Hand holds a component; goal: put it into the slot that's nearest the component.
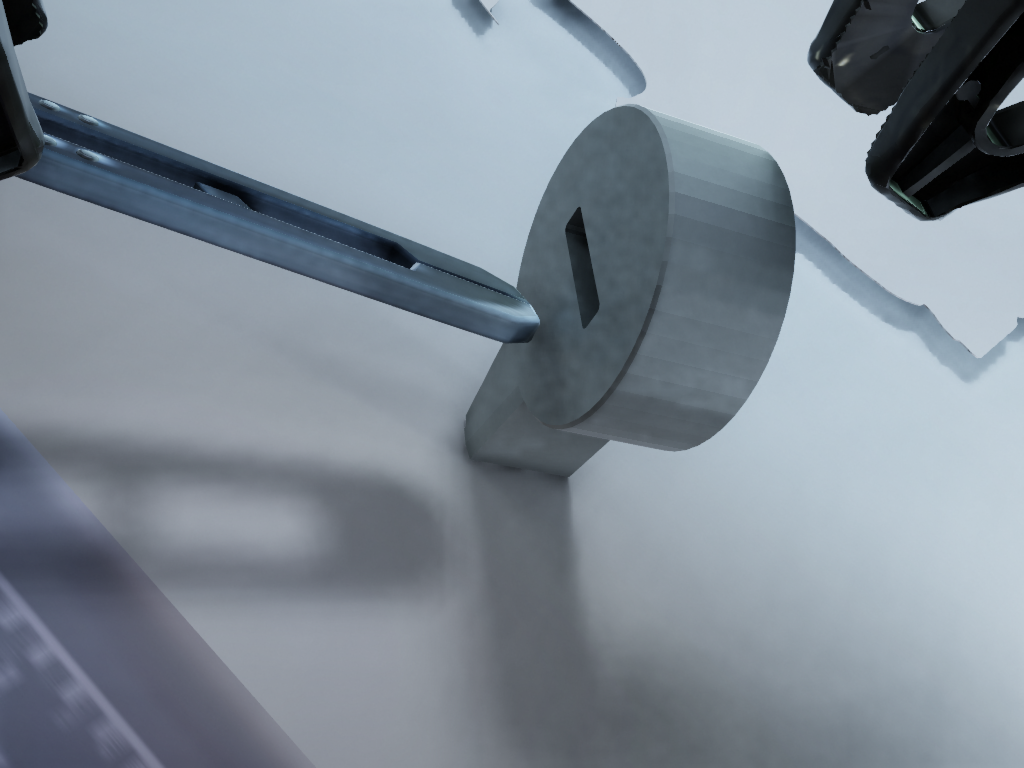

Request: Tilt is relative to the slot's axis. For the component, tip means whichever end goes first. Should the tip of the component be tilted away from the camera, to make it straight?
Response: No
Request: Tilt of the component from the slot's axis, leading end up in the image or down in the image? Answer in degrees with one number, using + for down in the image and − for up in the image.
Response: 6.1
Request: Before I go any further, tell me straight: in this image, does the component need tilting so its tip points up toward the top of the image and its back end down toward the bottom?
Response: Yes
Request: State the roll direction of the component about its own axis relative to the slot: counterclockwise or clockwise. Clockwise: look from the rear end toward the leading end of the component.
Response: counterclockwise
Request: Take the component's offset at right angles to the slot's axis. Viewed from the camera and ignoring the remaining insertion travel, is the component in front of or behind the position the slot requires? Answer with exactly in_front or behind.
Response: behind
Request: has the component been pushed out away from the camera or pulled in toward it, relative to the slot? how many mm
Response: pushed out away from the camera, 8.0 mm
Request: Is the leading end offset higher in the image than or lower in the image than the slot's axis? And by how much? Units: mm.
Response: lower, 9.5 mm
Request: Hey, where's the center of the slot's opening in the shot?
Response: [581, 265]
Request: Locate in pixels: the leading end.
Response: [526, 316]
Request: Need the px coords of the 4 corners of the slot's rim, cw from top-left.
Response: [579, 203], [600, 308], [583, 331], [564, 227]
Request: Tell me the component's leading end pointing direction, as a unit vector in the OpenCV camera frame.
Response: [0.84, 0.28, 0.47]
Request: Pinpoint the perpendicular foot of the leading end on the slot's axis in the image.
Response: [561, 260]
